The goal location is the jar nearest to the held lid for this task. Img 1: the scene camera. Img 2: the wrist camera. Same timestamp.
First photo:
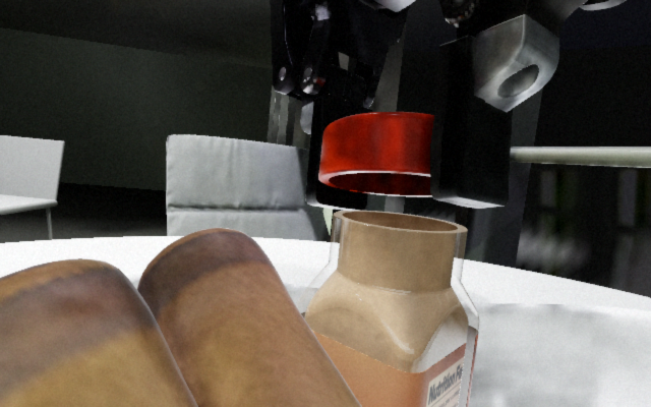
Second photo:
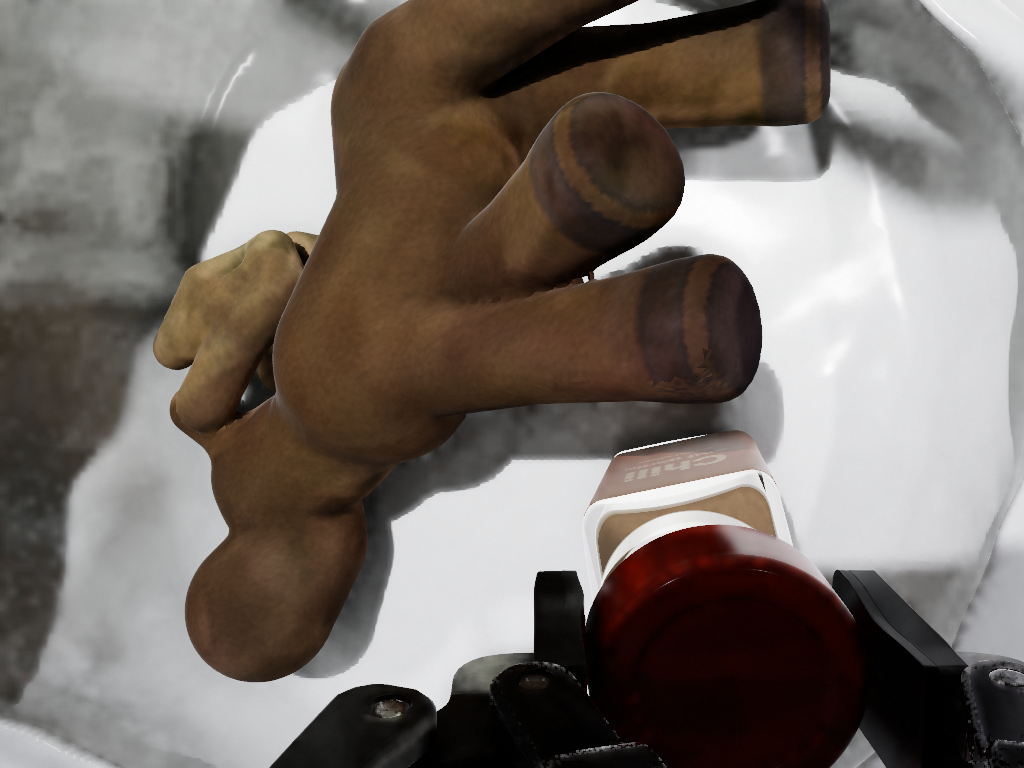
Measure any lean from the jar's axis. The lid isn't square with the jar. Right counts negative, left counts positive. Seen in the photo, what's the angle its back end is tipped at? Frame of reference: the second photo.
-10°
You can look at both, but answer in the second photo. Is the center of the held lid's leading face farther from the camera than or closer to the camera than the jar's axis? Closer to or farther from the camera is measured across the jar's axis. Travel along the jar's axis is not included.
closer
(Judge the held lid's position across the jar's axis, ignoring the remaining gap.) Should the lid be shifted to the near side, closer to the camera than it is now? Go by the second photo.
No
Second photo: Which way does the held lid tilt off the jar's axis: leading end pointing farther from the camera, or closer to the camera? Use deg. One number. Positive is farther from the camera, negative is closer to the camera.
-8
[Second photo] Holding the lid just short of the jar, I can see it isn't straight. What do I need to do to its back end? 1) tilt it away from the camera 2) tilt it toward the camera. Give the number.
2
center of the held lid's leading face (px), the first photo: [394, 185]
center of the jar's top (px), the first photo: [398, 219]
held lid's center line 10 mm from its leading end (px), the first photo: [396, 152]
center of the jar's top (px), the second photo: [697, 629]
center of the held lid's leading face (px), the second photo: [711, 644]
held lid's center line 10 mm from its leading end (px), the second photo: [724, 674]
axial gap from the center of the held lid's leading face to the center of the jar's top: 9.6 mm
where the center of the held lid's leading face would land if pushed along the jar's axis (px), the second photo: [710, 626]
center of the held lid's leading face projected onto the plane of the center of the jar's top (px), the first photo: [390, 218]
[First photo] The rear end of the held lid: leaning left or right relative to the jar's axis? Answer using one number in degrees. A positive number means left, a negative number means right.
2
